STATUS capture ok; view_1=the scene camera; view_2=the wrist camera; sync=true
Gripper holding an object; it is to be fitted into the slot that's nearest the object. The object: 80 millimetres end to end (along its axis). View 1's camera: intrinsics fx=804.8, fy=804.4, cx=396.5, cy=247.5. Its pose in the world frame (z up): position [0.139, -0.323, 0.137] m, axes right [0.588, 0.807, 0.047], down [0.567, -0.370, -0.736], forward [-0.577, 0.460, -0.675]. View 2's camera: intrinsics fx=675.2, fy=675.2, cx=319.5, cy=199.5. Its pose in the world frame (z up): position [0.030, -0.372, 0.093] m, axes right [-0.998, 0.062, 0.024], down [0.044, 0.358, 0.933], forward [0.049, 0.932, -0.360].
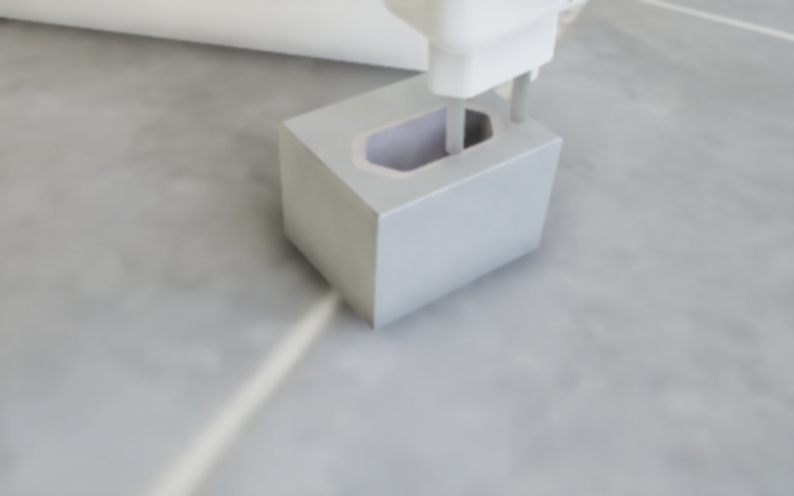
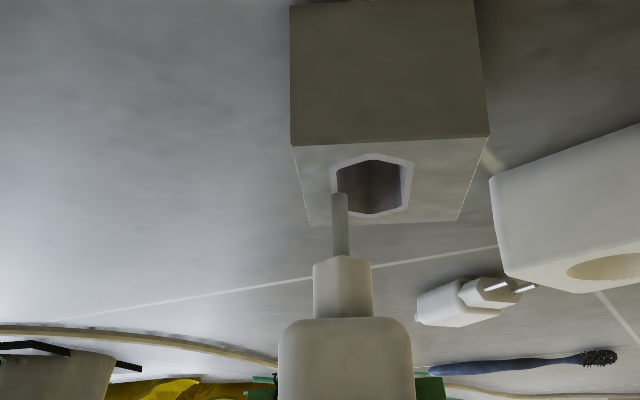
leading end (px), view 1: (487, 133)
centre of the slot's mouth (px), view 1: (430, 137)
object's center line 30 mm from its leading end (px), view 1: (494, 11)
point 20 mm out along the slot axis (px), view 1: (437, 57)
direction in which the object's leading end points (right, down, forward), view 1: [0.03, 0.70, 0.71]
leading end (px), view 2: (340, 212)
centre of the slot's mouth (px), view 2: (371, 189)
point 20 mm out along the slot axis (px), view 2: (375, 272)
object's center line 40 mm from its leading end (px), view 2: (346, 375)
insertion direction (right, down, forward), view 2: [-0.02, -0.93, 0.36]
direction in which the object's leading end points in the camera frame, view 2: [-0.02, -0.89, 0.45]
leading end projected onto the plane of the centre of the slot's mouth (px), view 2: (339, 205)
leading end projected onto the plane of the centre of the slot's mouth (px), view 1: (486, 140)
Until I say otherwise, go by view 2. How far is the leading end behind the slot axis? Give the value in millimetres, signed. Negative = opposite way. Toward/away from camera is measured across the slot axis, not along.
+10.0
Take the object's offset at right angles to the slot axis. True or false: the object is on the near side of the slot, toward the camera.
False
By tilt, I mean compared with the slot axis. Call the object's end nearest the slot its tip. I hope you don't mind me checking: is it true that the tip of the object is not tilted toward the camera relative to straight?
Yes
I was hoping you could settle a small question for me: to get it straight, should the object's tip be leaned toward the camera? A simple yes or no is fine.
Yes
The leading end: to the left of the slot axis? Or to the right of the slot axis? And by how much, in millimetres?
left, 7.7 mm
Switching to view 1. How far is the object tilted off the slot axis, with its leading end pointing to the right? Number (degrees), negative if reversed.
+4
